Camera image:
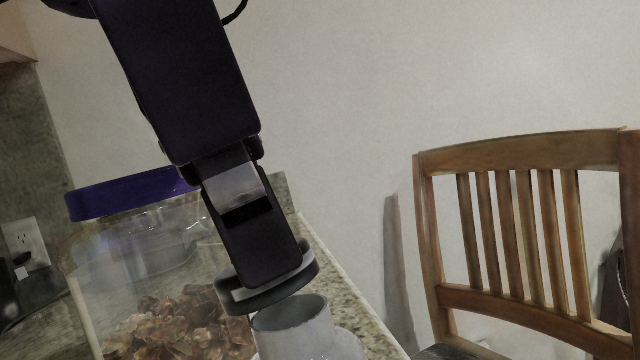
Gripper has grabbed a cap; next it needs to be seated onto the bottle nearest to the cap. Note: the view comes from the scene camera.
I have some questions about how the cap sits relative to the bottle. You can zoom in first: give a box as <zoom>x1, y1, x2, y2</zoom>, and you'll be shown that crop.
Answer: <zoom>200, 200, 360, 360</zoom>
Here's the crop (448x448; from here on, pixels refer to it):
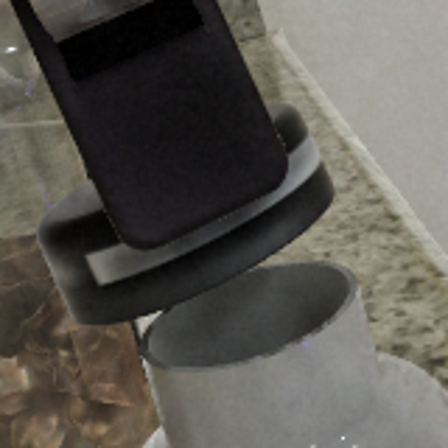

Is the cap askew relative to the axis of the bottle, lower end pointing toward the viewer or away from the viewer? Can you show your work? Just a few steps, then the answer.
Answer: If it were straight, the cap would be seen about 71° from end-on
It's seen about 77° from end-on
Its back end leans 77 - 71 = 6° away from the viewer, so its lower end points toward the viewer
So: toward

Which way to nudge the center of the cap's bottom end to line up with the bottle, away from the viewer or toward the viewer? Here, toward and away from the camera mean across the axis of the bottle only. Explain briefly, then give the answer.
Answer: Lower end at (206, 251), bottle at (249, 311)
Gap along the axis ≈ 9.5 mm
Pushed straight on, it lands at (224, 312)
Its miss has a component of 6.4 px away from the viewer
Scale that way ≈ 2.79 px/mm
Offset = 6.4 / 2.79 = 2.3 mm
So: toward

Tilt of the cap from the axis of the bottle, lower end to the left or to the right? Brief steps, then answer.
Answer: Lower end at (206, 251)
10 mm back along its center line: (178, 186)
If it were straight, that would be at (188, 184)
The difference has a component of 10.3 px to the left
At about 7.24 px/mm, that's 10.3 / 7.24 = 1.4 mm
Its back end leans asin(1.4 / 10) = 8° that way, so its lower end points to the right
So: right
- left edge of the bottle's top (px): (138, 348)
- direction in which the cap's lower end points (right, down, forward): [0.40, 0.91, 0.04]
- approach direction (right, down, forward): [0.25, 0.96, 0.11]
